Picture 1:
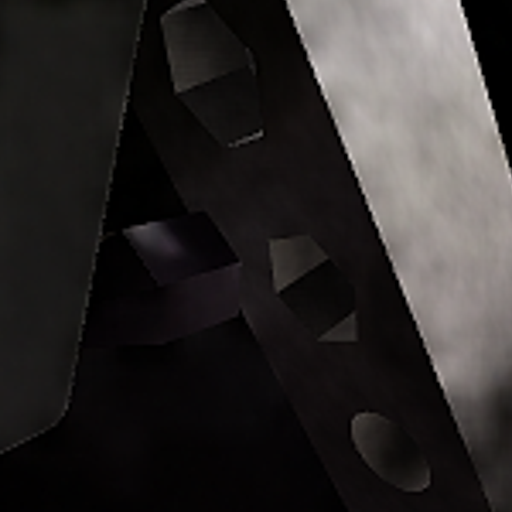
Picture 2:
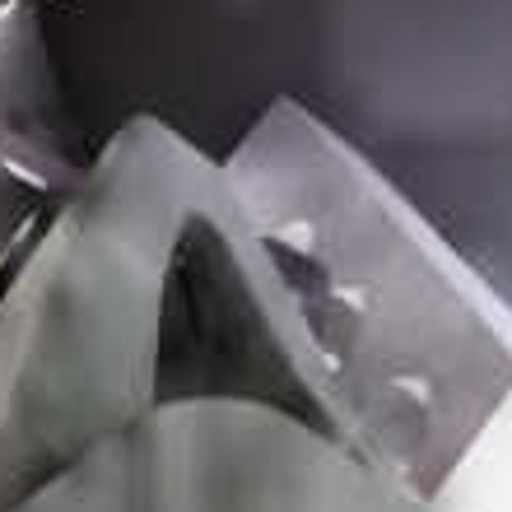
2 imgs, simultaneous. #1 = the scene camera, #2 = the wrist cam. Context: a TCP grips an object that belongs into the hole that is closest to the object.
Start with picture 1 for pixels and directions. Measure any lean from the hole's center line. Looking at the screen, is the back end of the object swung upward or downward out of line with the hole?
upward

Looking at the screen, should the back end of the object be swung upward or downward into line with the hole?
downward

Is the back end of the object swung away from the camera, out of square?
No

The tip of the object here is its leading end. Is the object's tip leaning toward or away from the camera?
It's leaning away from the camera.

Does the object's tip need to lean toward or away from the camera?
It needs to lean toward the camera.

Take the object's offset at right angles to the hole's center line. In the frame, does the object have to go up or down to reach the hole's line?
It has to go down in the frame.
